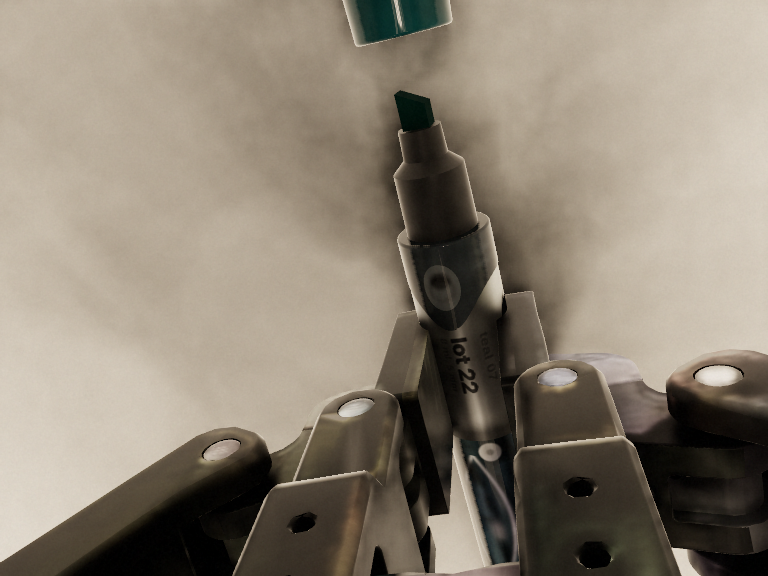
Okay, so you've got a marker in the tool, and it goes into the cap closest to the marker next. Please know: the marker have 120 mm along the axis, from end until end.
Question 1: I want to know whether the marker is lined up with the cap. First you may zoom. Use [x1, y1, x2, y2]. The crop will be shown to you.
[190, 0, 550, 360]
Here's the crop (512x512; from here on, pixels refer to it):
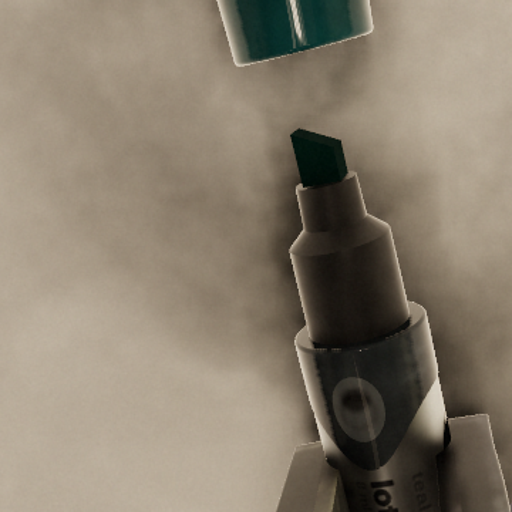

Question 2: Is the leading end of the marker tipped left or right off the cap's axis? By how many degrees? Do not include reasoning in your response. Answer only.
Left, 1°

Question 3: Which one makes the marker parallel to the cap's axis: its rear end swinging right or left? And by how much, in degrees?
Left, 1°

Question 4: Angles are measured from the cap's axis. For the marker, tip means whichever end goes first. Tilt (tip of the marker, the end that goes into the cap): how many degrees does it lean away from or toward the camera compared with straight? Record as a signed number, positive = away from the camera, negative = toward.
-3°

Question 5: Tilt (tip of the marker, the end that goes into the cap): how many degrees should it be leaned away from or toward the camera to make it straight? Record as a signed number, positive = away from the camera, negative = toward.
3°

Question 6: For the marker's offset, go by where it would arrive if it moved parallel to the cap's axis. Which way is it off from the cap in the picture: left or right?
Left

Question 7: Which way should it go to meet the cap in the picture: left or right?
Right

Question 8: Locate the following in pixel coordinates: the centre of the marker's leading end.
(306,128)

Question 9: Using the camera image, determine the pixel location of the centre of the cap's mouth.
(304,49)

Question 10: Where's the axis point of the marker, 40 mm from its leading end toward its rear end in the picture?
(379,438)

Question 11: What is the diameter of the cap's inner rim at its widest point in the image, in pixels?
118 px

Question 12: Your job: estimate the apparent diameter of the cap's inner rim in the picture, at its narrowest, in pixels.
3 px

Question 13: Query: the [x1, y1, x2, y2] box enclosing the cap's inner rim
[247, 34, 362, 64]

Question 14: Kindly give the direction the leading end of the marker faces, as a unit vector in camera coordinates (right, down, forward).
[-0.25, -0.89, -0.38]

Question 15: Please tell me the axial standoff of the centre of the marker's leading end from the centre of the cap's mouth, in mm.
8.2 mm

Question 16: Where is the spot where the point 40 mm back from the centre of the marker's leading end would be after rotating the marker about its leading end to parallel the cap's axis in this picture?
(377,445)

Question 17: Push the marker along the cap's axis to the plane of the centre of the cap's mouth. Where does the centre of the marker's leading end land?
(290,54)

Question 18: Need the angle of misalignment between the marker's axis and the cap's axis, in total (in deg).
3°

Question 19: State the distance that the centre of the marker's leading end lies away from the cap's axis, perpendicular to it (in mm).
5.7 mm
